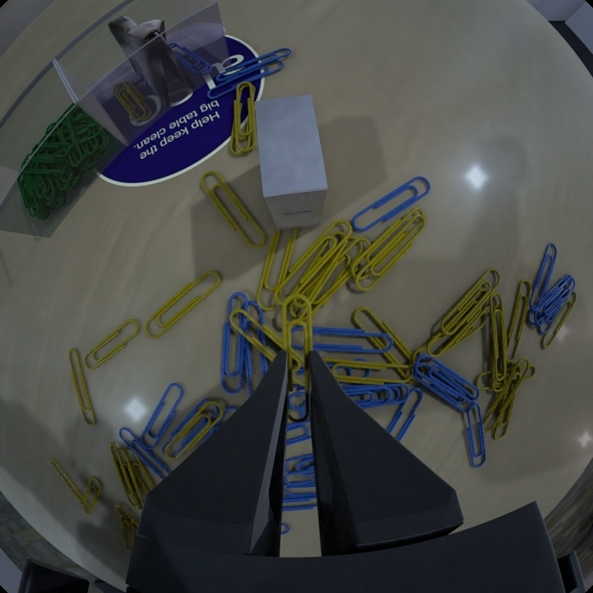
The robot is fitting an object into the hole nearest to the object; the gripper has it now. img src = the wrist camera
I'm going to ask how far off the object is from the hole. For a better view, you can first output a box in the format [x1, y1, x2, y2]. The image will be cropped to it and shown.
[130, 160, 400, 430]
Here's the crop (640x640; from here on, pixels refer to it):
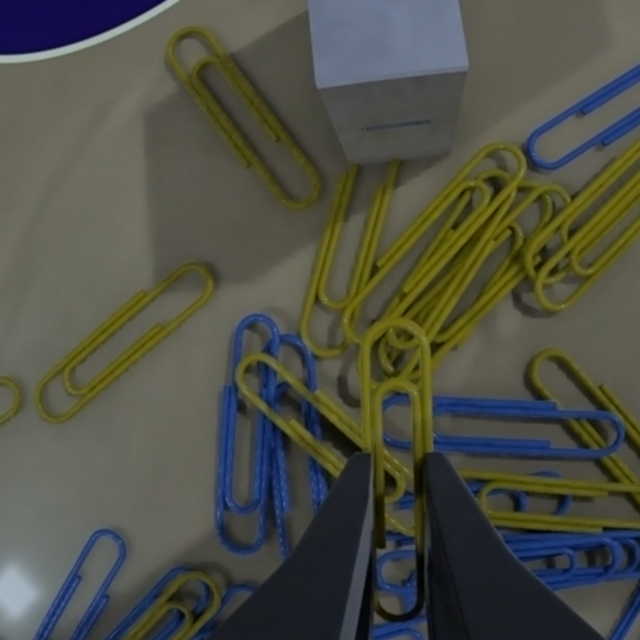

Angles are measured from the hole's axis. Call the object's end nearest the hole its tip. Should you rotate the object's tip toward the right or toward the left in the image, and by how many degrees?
Toward the left, 5°

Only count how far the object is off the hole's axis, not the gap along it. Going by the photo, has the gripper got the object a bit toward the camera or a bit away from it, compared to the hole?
A bit toward the camera, 4 mm.

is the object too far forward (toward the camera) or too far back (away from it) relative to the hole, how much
too far forward, 4 mm

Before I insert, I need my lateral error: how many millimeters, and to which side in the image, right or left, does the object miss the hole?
4 mm, left

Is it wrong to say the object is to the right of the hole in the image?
Yes

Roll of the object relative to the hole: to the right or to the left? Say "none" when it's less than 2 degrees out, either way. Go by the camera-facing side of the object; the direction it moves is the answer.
Left
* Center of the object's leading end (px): (393, 317)
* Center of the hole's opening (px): (396, 125)
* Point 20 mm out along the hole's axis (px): (411, 243)
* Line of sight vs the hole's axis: 73 degrees
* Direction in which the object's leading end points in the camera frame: [-0.03, -1.00, 0.01]
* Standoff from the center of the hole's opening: 32 mm
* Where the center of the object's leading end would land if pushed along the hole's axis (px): (370, 121)
